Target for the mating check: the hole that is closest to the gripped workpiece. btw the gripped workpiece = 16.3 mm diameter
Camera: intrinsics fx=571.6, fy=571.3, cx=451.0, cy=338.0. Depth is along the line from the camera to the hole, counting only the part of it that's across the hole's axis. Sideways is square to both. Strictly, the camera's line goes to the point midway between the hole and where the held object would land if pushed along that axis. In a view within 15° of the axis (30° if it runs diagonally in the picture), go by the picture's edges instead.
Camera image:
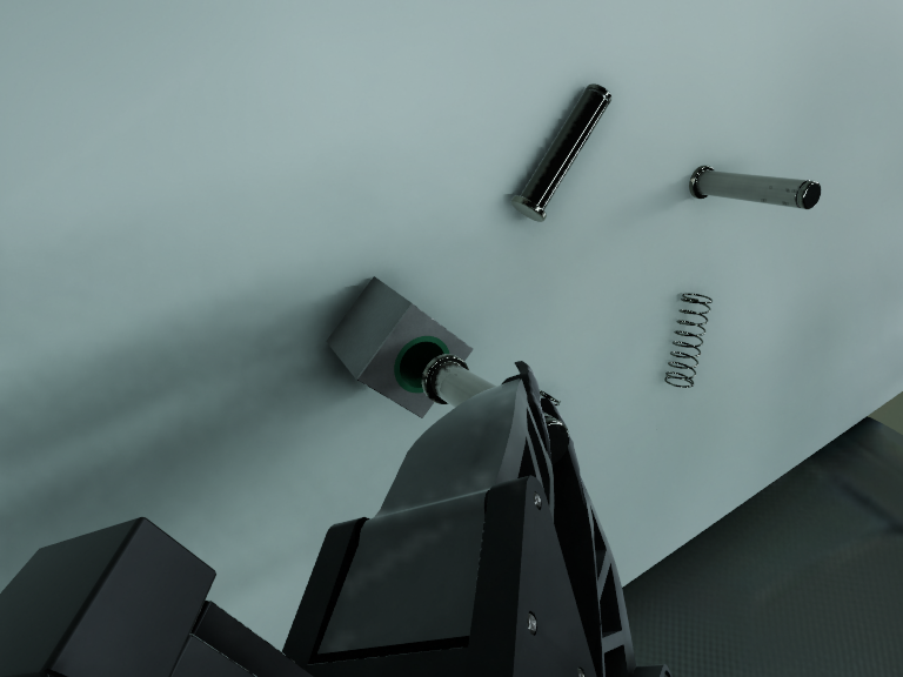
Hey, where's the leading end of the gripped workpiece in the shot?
(444, 378)
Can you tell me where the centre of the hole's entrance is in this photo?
(422, 364)
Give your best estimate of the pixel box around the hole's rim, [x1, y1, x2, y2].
[399, 341, 445, 387]
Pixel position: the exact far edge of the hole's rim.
(438, 378)
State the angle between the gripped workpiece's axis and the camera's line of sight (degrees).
30.2
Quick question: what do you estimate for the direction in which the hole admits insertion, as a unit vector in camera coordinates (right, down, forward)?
[-0.44, -0.33, 0.83]
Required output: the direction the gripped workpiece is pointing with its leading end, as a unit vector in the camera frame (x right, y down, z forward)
[-0.44, -0.21, 0.88]
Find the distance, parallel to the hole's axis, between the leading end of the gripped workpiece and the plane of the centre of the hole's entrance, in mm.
20.5 mm
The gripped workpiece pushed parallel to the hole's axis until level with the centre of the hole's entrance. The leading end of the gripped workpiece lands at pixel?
(419, 355)
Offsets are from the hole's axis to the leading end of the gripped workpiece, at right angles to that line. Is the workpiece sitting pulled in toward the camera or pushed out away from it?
Pulled in toward the camera, 3.8 mm.
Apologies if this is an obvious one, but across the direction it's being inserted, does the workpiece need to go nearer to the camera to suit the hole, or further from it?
further
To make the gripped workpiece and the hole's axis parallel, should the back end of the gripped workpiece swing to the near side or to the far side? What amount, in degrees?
5.6° to the far side
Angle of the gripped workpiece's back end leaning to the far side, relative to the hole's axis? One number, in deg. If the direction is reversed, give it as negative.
-5.6
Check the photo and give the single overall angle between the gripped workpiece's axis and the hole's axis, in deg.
7.3
